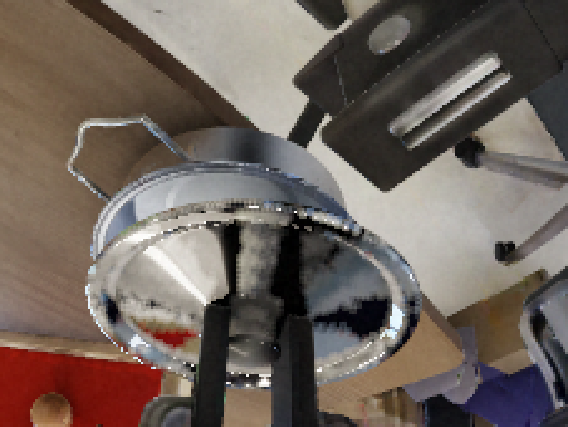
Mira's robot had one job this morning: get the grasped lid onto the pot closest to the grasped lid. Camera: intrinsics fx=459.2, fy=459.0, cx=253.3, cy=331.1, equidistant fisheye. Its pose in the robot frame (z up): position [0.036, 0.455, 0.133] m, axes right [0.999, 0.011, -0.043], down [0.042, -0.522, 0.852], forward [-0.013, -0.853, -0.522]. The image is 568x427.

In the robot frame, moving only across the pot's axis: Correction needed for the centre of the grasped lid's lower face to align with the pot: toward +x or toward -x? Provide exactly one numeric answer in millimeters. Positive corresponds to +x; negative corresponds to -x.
-10.4
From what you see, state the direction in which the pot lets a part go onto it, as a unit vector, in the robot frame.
[0.00, 0.00, -1.00]
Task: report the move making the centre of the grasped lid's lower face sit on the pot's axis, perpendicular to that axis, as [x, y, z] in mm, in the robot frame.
[-10.4, -13.8, 0.0]
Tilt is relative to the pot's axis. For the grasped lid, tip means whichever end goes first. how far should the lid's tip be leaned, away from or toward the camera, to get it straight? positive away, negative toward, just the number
+1.6°
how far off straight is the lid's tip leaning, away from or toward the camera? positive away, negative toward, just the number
-1.6°
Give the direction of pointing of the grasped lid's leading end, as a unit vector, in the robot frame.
[0.00, 0.03, -1.00]
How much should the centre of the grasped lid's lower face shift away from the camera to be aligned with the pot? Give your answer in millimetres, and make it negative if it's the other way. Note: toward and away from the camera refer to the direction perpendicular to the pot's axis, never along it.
14.4
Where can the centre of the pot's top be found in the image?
(226, 272)
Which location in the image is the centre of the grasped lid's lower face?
(253, 315)
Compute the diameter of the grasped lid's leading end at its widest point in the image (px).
288
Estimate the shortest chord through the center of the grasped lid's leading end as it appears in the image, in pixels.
161
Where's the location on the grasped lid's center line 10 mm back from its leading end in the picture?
(251, 344)
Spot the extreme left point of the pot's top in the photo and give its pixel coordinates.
(93, 264)
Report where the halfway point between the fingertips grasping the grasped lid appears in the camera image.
(251, 335)
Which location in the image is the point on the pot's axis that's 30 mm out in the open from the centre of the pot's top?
(219, 345)
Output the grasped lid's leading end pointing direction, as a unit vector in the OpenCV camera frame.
[0.05, -0.87, 0.50]
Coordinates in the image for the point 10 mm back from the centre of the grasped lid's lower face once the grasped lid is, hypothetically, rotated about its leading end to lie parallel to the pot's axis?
(251, 344)
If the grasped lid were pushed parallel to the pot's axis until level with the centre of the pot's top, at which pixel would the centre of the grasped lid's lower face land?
(256, 248)
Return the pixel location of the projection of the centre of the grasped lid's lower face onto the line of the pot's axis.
(220, 337)
